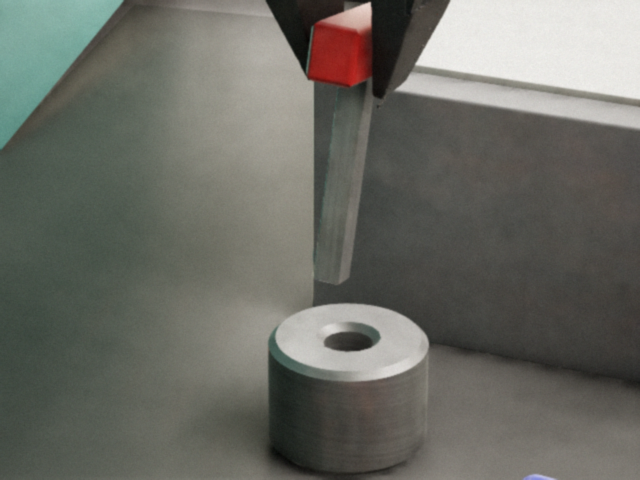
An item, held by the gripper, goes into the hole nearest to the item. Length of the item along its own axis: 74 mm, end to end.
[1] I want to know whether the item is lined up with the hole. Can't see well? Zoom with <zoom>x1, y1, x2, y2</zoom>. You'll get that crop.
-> <zoom>160, 130, 410, 380</zoom>
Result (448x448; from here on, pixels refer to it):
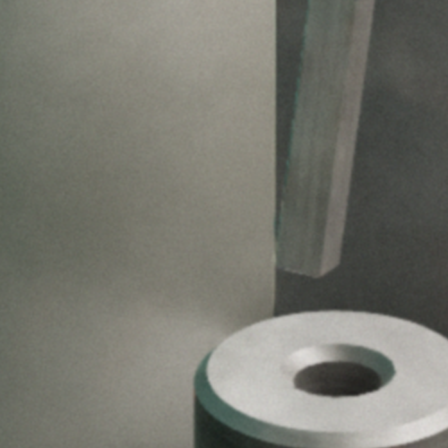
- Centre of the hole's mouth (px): (337, 370)
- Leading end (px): (306, 267)
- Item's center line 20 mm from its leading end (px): (322, 141)
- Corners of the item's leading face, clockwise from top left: (272, 268), (291, 255), (339, 267), (321, 279)
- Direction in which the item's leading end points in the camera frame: [-0.13, 0.95, 0.28]
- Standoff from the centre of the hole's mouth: 15.7 mm
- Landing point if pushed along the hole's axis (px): (305, 359)

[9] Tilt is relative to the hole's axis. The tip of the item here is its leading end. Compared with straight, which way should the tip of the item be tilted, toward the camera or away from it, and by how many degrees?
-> Away from the camera, 9°

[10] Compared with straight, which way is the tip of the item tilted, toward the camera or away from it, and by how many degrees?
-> Toward the camera, 9°

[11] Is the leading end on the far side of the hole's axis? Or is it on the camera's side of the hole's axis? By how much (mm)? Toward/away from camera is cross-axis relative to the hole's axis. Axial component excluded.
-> 3.4 mm to the far side

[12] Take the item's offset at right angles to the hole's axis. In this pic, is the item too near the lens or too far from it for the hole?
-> Too far

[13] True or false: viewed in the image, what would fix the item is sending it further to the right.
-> True
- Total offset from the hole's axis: 6.0 mm
